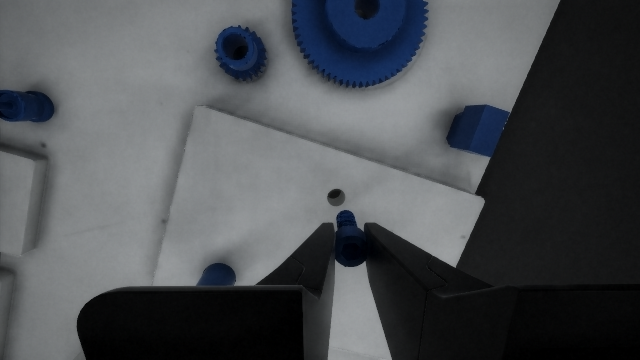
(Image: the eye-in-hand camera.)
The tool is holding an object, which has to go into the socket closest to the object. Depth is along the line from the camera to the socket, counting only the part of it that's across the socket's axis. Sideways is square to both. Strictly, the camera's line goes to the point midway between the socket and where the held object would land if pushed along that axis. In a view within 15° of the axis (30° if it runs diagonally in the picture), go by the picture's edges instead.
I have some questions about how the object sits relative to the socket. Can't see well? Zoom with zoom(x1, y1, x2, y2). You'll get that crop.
zoom(290, 170, 390, 270)
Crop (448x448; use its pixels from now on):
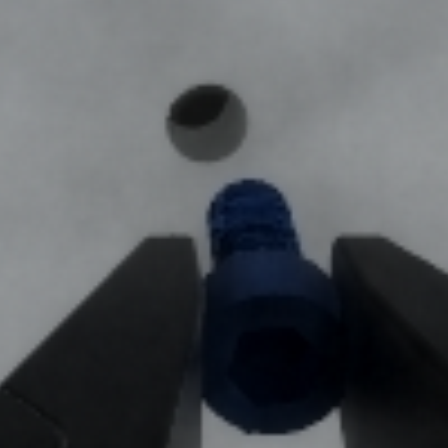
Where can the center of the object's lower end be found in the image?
(247, 214)
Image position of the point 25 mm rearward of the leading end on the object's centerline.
(273, 344)
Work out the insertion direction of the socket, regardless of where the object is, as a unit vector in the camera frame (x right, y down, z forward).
[-0.08, -0.21, 0.97]
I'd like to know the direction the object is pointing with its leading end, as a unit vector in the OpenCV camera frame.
[0.00, -0.29, 0.96]
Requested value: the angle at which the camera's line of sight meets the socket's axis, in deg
17.5 degrees
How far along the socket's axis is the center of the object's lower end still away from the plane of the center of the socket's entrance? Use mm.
17 mm
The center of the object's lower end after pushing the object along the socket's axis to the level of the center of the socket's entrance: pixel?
(222, 162)
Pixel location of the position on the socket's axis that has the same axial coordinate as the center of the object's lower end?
(230, 171)
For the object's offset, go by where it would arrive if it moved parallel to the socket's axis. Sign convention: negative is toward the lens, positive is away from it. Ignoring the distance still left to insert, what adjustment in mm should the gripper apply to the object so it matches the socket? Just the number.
-5
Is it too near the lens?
No
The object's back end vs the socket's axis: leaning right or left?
left
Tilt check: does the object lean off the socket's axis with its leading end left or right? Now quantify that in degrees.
right, 6.2 degrees
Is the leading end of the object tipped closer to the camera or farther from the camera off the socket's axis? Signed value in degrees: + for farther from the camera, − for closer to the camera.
-2.4
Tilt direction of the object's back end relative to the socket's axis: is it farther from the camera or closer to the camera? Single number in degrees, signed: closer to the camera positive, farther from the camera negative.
-2.4
